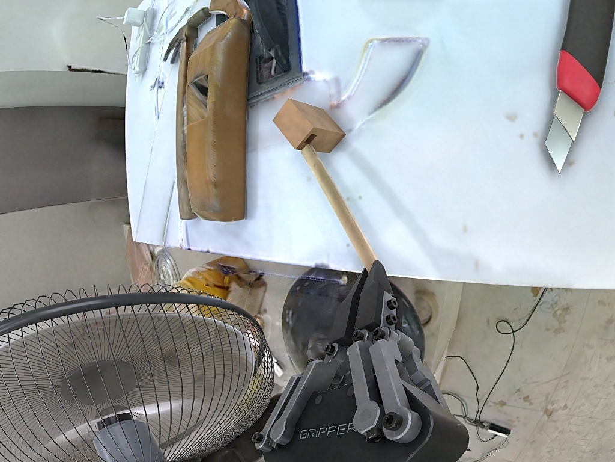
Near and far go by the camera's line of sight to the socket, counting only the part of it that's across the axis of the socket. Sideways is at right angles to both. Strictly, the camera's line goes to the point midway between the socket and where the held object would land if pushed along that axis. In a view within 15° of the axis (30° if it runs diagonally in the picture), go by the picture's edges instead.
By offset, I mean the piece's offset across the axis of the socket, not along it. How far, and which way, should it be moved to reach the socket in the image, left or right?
7.0 mm right

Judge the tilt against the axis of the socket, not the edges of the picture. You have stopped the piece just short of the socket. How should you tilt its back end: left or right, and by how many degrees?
Right, 6.0°

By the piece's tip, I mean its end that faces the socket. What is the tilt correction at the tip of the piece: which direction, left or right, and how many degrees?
Left, 6.0°

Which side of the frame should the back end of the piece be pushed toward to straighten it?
Right

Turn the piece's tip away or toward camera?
toward

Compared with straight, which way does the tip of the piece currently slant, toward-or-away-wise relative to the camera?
Away from the camera
